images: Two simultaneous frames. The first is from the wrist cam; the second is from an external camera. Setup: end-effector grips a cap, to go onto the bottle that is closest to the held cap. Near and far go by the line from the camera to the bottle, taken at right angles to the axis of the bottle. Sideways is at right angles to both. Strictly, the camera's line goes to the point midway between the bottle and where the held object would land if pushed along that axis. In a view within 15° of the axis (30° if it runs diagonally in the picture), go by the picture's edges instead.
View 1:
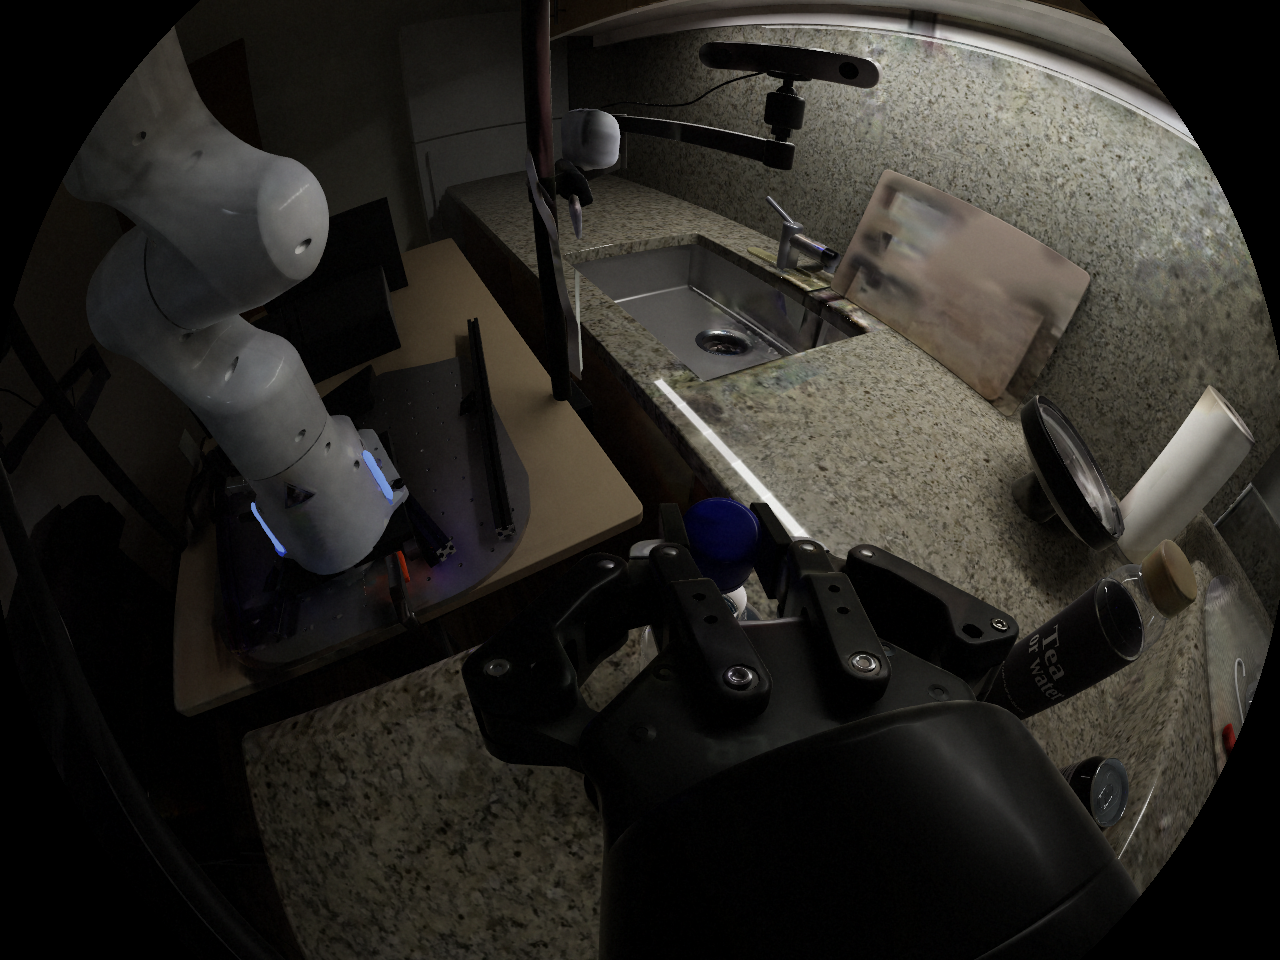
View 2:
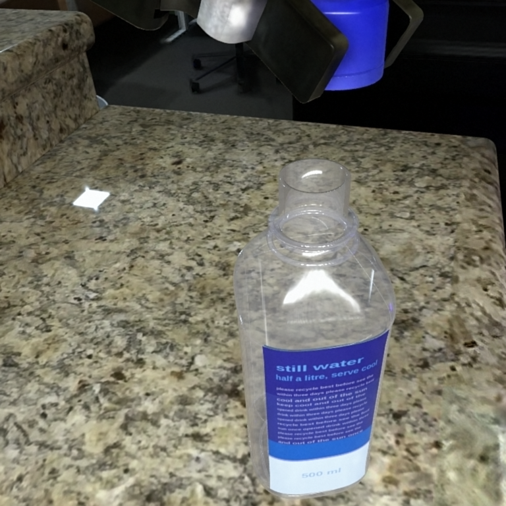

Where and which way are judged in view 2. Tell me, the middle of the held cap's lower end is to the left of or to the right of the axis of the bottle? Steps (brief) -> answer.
Lower end at [333, 73], bottle at [314, 175]
Gap along the axis ≈ 33.5 mm
Pushed straight on, it lands at [328, 167]
Its miss has a component of 13.7 px to the right
Scale that way ≈ 2.86 px/mm
Offset = 13.7 / 2.86 = 4.8 mm
So: right
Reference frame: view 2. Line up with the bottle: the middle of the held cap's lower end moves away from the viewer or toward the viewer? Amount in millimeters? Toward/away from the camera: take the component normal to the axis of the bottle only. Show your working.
View 2: lower end at [333, 73], bottle at [314, 175]
View 1: lower end at [714, 560], bottle at [719, 596]
Let g be the gap along the axis, d the offset away from view 2's camera, and s the offset to the right in view 2
s ≈ 4.8 mm
In view 2 it looks 32.1 mm out along the axis: 0.86 g + 0.51 d - 0.01 s = 32.1
In view 1 it looks 12.6 mm out along the axis: 0.47 g - 0.79 d + 0.4 s = 12.6
Solving: g = 33.6 mm, d = 6.4 mm
So: toward, 6.4 mm
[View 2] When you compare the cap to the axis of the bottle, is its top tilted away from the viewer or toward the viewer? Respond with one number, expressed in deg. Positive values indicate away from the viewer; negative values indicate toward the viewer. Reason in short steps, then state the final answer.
If it were straight, the cap would be seen about 70° from end-on
It's seen about 72° from end-on
Its top leans 72 - 70 = 2° away from the viewer, so its lower end points toward the viewer
So: 2
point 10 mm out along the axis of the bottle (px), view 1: [723, 586]
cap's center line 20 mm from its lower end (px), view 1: [720, 532]
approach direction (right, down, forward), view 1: [-0.01, 0.66, 0.76]
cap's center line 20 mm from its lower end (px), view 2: [336, 5]
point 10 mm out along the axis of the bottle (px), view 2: [315, 149]
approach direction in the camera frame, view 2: [0.05, 0.78, 0.63]
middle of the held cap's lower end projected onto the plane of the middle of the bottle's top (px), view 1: [702, 597]
